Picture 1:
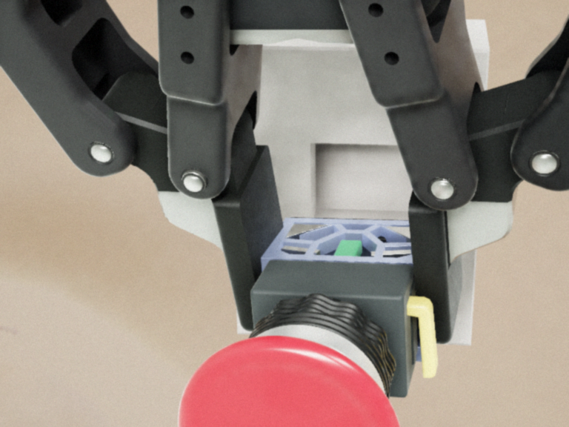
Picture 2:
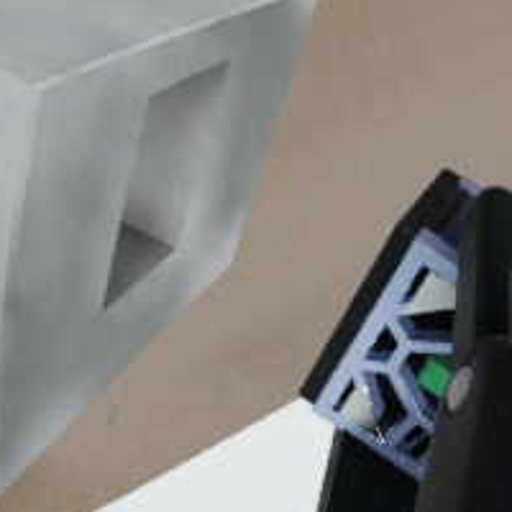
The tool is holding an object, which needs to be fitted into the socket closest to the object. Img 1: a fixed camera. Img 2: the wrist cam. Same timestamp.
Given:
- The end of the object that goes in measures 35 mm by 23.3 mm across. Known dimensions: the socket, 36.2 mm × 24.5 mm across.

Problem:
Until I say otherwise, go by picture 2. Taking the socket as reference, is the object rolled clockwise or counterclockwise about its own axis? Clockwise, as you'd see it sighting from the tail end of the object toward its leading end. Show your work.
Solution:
Across its leading end, its midline runs from [324, 358] to [423, 190]
Matched to the socket, that would run from [321, 362] to [425, 187]
So it's rolled about 4° counterclockwise
Answer: counterclockwise
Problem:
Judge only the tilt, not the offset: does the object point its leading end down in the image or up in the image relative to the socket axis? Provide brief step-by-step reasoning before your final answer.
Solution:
Leading end at [370, 281]
10 mm back along its center line: [426, 318]
If it were straight, that would be at [431, 311]
The difference has a component of 8.7 px down in the image
At about 6.81 px/mm, that's 8.7 / 6.81 = 1.3 mm
Its tail end leans asin(1.3 / 10) = 7° that way, so its leading end points up in the image
Answer: up
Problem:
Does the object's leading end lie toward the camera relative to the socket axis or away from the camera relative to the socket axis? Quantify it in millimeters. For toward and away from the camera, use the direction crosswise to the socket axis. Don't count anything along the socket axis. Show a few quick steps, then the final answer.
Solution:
Picture 2: leading end at [370, 281], socket at [165, 183]
Picture 1: leading end at [364, 260], socket at [379, 187]
Let g be the gap along the axis, d the offset away from picture 2's camera, and s the offset downward in picture 2
s ≈ -0.1 mm
In picture 2 it looks 33.1 mm out along the axis: 0.94 g + 0.34 d = 33.1
In picture 1 it looks 17.3 mm out along the axis: 0.41 g + 0.82 d - 0.4 s = 17.3
Solving: g = 33.7 mm, d = 4.2 mm
Answer: 4.2 mm away
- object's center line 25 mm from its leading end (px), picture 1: [343, 308]
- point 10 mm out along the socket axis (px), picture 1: [377, 204]
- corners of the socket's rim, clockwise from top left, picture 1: [310, 142], [451, 146], [446, 232], [311, 227]
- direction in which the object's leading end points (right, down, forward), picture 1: [0.24, -0.38, 0.89]
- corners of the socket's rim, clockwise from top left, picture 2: [149, 95], [231, 57], [177, 248], [101, 313]
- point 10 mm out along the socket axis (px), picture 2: [222, 211]
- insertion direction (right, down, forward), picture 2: [-0.89, -0.44, 0.12]
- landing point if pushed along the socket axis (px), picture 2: [173, 186]
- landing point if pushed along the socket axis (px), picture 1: [371, 199]
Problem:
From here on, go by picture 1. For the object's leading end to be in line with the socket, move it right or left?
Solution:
right
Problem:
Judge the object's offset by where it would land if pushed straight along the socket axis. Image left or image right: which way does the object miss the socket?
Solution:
Image left
